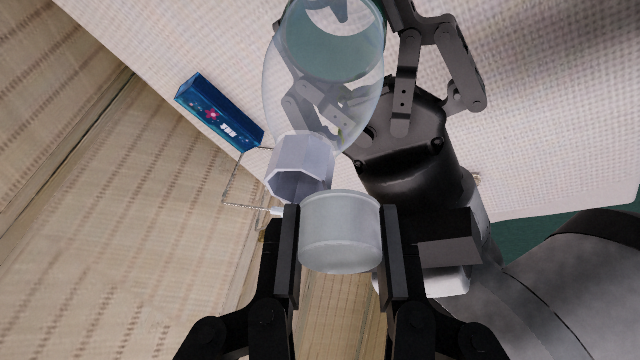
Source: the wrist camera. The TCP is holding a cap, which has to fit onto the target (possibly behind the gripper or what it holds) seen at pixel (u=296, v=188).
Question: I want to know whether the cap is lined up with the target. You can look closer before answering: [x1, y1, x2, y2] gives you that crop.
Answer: [180, 70, 420, 310]
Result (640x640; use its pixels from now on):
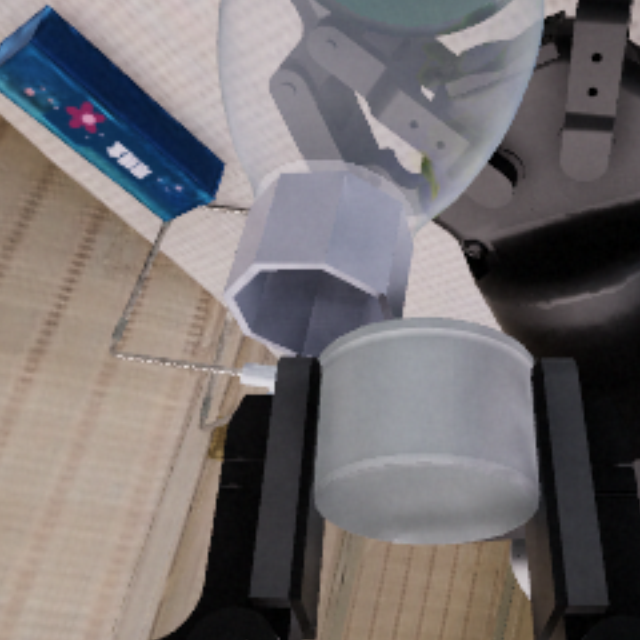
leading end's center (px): [425, 375]
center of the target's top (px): [311, 316]
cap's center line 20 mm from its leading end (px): [425, 499]
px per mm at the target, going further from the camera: 3.6
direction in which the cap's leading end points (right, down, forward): [0.03, -0.82, 0.56]
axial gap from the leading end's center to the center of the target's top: 2.6 mm
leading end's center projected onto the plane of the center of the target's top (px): [427, 361]
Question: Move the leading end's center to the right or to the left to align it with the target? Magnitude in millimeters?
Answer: left, 18.8 mm
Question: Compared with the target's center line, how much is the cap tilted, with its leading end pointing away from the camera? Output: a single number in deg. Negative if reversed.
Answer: -1
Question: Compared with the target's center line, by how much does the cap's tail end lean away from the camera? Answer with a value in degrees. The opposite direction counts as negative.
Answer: 1
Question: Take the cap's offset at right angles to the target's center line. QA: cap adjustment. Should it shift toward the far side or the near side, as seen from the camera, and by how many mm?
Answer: Near side, 6.5 mm
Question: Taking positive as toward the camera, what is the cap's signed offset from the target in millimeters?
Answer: -6.5 mm
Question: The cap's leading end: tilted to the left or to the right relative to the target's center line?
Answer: left
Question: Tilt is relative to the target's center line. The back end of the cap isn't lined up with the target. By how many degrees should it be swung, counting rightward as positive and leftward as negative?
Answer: -7°
